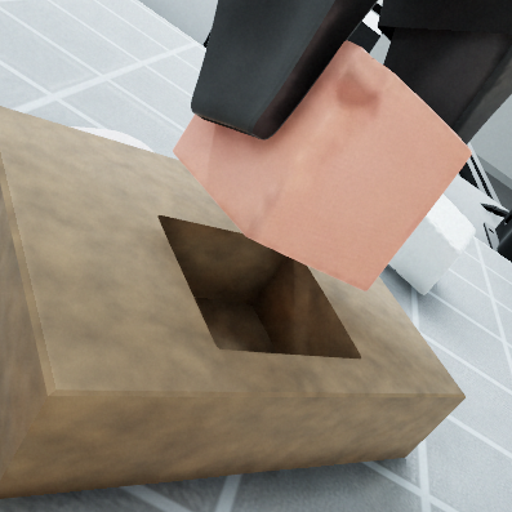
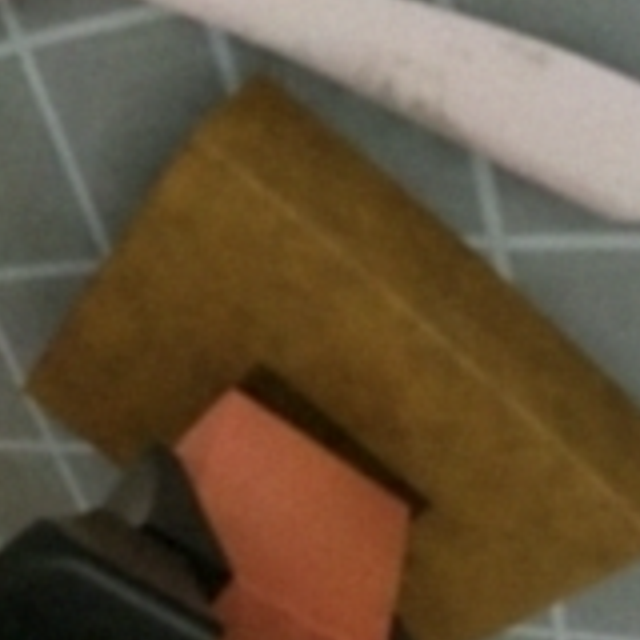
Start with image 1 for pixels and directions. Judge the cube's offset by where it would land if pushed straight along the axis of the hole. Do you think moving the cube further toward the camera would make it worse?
No
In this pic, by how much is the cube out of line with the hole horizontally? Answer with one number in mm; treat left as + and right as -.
+6.1 mm
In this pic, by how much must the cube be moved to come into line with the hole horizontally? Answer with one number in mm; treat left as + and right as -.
-6.1 mm
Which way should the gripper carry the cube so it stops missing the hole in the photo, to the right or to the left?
It should carry it to the right.
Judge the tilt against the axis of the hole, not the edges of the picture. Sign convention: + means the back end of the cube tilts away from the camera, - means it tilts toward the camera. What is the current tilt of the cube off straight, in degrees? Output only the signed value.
+14
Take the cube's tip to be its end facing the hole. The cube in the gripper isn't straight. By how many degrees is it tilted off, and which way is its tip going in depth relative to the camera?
14°, tip toward the camera
